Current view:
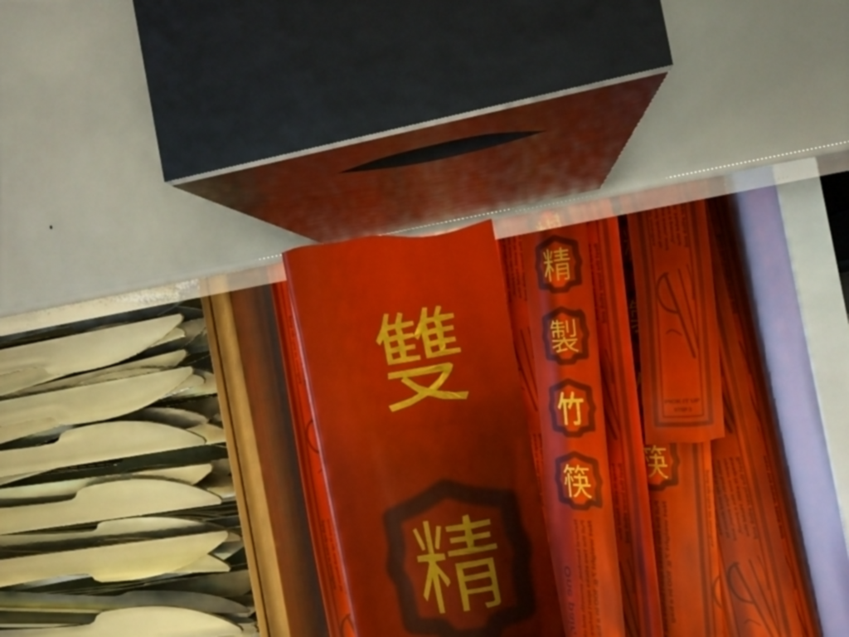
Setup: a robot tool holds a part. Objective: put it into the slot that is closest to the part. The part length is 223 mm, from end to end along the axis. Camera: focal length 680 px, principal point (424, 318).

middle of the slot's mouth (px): (441, 151)

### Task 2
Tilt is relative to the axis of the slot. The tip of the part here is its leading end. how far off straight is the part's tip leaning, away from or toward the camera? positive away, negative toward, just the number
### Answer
-4°
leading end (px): (384, 231)

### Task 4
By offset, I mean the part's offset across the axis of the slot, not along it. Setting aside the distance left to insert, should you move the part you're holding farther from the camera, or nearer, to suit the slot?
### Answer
Farther

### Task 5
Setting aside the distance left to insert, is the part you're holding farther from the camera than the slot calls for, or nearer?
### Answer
Nearer
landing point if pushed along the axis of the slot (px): (368, 144)
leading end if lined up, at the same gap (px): (455, 229)
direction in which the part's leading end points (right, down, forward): [-0.18, -0.98, -0.05]
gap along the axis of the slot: 11.2 mm
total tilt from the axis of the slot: 4°
